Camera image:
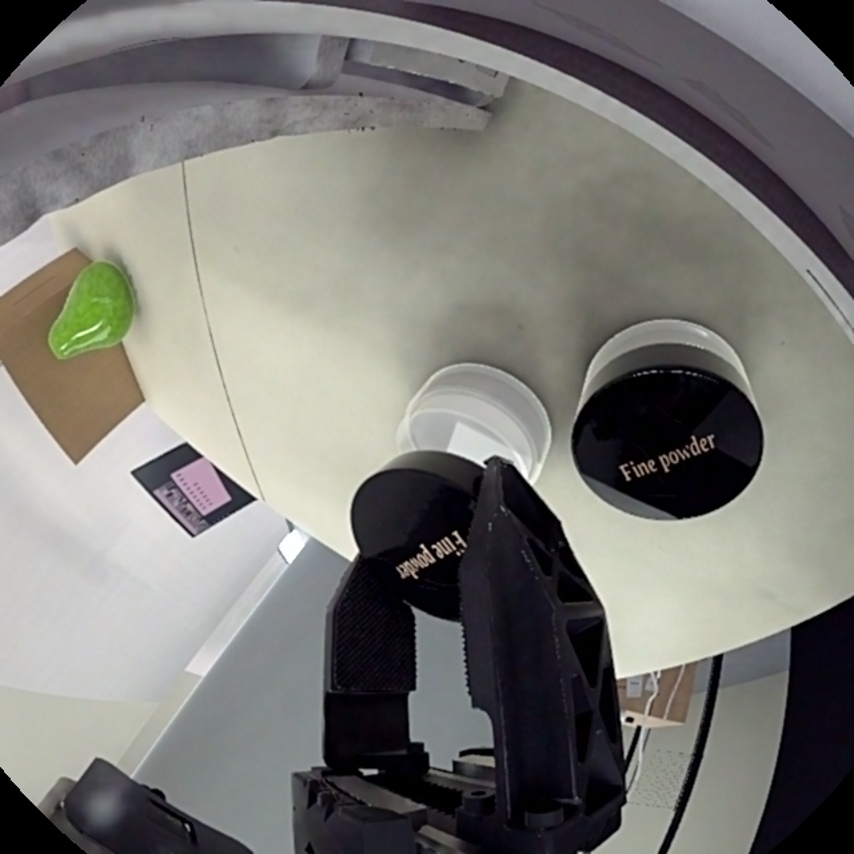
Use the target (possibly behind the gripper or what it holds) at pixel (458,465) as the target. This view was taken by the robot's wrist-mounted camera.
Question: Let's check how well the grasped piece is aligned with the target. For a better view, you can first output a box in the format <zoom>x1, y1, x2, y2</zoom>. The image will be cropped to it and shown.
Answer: <zoom>350, 320, 760, 730</zoom>
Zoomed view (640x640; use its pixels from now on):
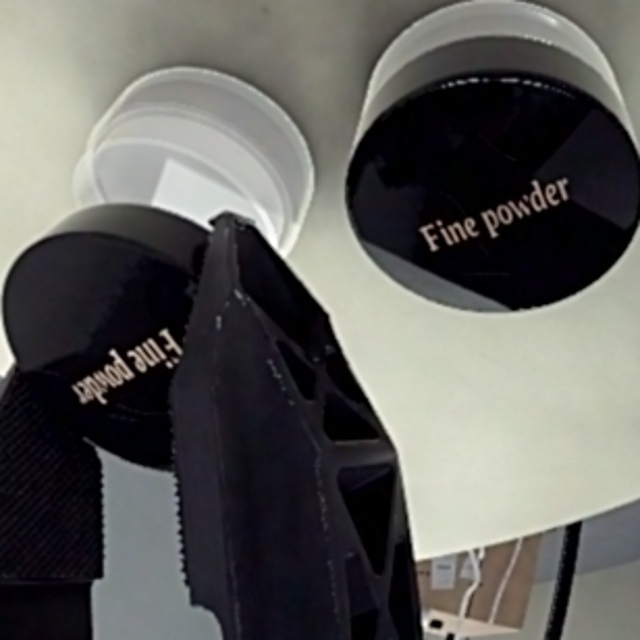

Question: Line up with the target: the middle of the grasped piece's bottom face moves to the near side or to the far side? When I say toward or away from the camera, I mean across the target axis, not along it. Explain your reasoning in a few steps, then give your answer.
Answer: Leading end at (153, 331), target at (170, 227)
Gap along the axis ≈ 26.3 mm
Pushed straight on, it lands at (207, 230)
Its miss has a component of 15.4 px to the near side
Scale that way ≈ 2.9 px/mm
Offset = 15.4 / 2.9 = 5.3 mm
So: far side

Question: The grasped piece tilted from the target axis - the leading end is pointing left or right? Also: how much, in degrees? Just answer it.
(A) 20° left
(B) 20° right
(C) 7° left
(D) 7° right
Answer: D

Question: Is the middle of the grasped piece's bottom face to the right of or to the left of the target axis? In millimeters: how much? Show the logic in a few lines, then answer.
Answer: Leading end at (153, 331), target at (170, 227)
Gap along the axis ≈ 26.3 mm
Pushed straight on, it lands at (207, 230)
Its miss has a component of 34.0 px right
Scale that way ≈ 4.76 px/mm
Offset = 34.0 / 4.76 = 7.1 mm
So: right, 7.1 mm

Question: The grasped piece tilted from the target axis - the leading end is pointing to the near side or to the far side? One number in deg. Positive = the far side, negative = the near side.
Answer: 16

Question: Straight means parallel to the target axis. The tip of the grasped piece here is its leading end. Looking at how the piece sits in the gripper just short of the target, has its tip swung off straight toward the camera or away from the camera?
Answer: Its tip has swung 16° away from the camera.
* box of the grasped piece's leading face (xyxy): [34, 200, 294, 434]
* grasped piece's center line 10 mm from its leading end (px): (126, 365)
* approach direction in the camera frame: [0.46, -0.63, 0.63]
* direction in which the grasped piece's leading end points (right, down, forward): [0.48, -0.37, 0.79]
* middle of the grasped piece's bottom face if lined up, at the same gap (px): (113, 323)
